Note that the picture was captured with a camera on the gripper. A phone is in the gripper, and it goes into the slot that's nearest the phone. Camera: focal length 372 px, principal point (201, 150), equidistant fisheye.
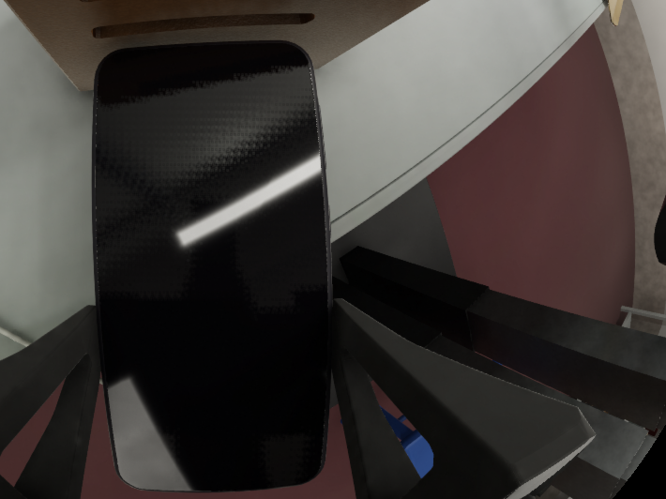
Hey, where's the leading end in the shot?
(203, 45)

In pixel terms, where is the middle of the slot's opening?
(208, 22)

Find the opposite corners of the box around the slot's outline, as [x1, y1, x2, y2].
[89, 13, 319, 39]

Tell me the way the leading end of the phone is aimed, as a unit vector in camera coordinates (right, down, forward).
[-0.04, -0.98, 0.19]

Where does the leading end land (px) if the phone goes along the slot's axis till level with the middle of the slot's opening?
(201, 31)

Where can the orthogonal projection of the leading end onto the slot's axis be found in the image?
(211, 36)

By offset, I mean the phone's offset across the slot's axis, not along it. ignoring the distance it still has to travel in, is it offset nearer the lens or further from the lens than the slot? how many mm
further from the lens, 7.1 mm

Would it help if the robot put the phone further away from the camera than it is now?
No

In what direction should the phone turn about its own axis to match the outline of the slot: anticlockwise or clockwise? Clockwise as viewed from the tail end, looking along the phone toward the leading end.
clockwise

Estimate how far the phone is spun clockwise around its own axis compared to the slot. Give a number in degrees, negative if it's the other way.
-9

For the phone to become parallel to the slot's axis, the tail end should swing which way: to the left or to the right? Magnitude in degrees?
5° right

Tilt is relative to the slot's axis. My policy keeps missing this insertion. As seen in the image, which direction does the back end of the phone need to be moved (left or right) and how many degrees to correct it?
Right, 5 degrees

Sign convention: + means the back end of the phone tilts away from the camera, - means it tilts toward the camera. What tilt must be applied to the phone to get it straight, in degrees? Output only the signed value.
+9

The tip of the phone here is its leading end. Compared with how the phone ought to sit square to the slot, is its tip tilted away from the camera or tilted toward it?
Away from the camera
